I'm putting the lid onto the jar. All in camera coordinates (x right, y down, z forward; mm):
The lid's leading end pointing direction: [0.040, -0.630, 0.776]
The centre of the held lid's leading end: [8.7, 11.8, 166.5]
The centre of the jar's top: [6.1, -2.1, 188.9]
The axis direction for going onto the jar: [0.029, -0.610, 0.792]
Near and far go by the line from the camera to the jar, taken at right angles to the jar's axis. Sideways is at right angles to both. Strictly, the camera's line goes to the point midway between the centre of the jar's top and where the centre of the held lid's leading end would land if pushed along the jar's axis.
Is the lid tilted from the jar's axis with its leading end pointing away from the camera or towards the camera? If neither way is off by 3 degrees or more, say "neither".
neither

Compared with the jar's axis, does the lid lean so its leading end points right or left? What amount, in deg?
1 degree right

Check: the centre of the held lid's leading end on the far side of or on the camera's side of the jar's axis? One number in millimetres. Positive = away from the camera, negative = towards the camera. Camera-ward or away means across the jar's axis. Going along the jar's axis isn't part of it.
-2.5

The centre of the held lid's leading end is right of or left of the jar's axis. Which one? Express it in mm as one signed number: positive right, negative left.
3.4
